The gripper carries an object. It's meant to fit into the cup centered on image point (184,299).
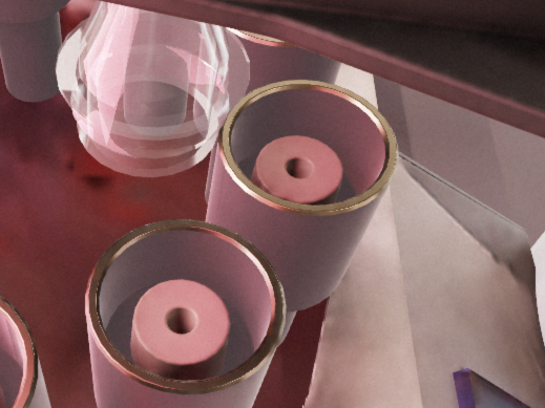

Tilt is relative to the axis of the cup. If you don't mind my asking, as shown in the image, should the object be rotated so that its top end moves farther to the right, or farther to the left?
Its top end should move 2° farther to the left.
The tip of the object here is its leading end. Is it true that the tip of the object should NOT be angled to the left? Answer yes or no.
yes
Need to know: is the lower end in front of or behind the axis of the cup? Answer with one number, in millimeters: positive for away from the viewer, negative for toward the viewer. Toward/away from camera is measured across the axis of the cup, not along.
+19.9
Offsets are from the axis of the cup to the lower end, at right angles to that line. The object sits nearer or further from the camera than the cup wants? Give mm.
Further, 19.9 mm.
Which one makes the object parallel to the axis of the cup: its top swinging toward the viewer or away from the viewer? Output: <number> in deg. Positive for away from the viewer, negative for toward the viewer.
-2
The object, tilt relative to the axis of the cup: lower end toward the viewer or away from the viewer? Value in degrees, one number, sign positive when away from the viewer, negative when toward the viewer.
-2
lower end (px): [147, 123]
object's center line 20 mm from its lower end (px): [155, 31]
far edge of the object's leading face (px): [152, 73]
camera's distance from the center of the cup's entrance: 14.7 cm
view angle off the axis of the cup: 29°
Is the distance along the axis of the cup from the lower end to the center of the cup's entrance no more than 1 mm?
no
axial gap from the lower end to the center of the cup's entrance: 27.6 mm
